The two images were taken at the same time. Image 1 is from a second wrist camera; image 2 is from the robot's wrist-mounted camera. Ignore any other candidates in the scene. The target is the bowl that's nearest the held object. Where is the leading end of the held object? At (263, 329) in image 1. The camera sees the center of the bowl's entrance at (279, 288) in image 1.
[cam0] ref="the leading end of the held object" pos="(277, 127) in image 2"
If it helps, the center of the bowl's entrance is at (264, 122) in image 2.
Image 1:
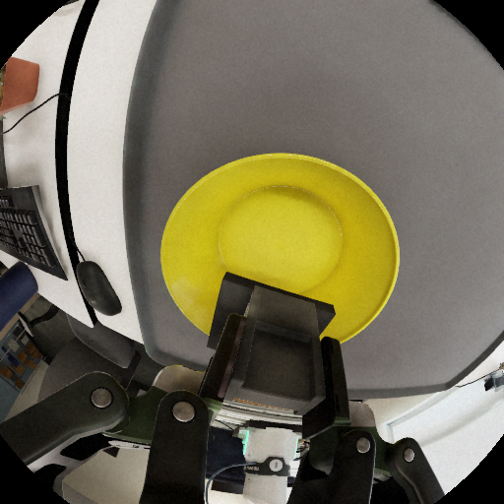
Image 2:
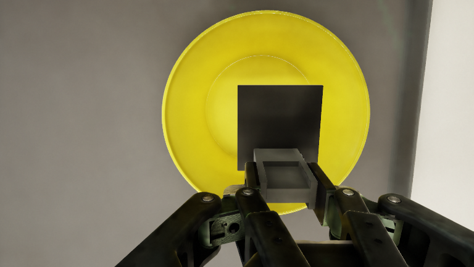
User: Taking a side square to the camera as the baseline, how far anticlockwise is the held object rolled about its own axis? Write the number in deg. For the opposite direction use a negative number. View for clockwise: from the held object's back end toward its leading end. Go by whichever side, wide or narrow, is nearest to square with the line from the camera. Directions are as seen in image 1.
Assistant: -12
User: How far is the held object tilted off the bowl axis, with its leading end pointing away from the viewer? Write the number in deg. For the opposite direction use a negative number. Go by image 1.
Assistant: 6
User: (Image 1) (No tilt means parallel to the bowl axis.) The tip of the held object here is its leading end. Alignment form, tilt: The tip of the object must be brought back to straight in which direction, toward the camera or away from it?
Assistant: The tip must be brought back 6° toward the camera.
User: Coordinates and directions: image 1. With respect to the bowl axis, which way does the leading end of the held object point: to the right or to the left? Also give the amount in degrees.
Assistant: 1° right
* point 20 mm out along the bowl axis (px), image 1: (278, 309)
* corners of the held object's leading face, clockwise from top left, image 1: (226, 270), (333, 304), (289, 368), (207, 344)
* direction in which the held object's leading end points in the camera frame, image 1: [0.14, -0.41, 0.90]
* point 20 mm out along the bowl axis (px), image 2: (265, 126)
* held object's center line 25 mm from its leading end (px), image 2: (283, 139)
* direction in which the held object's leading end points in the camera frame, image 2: [-0.01, -0.31, 0.95]
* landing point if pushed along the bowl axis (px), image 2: (272, 119)
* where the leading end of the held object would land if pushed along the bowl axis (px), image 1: (267, 288)
